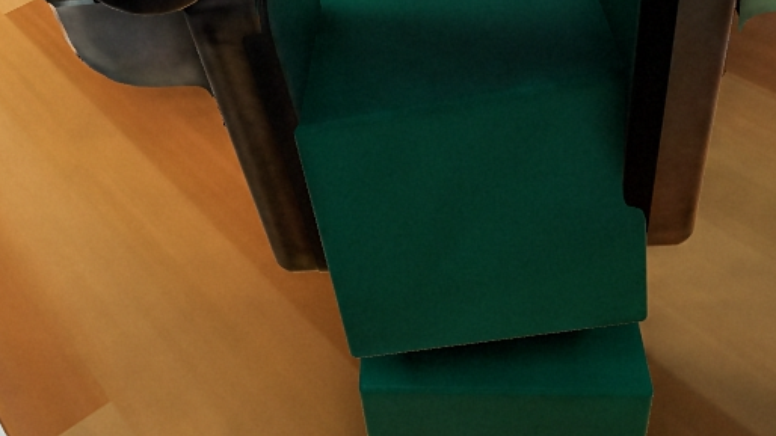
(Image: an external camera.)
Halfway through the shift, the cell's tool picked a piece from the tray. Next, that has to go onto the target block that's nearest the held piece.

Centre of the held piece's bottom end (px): (474,247)
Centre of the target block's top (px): (493,280)
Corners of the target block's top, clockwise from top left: (369,192), (611,185), (654,395), (356,389)
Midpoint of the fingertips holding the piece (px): (470,201)
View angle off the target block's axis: 40°
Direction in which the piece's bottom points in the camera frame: [0.24, 0.82, 0.52]
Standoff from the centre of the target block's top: 0.0039 m
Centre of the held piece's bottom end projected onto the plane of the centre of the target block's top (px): (475,269)

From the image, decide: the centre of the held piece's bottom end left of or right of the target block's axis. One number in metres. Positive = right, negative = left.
-0.0020

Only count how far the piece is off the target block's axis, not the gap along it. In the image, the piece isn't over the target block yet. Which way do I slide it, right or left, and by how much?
Right, 2.0 mm

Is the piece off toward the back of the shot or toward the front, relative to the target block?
Toward the back

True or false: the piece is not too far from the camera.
False

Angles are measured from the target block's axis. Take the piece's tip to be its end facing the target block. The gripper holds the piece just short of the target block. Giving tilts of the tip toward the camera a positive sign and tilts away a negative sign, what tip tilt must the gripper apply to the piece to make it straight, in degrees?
-6°

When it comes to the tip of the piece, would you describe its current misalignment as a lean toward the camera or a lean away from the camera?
Toward

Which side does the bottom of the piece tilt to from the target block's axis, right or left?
Right

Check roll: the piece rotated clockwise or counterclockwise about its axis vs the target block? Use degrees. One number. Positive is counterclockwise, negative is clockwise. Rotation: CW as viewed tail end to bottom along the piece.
7

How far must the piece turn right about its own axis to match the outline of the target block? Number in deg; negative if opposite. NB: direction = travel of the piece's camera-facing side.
-7

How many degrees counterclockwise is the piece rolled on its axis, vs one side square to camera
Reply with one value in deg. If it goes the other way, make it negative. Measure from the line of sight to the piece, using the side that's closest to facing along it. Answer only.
3

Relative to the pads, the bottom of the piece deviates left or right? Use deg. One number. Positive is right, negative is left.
0

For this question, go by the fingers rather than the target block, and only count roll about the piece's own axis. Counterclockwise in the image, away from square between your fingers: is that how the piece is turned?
Yes

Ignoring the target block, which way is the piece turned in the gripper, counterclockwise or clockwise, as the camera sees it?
It's turned counterclockwise in the gripper.
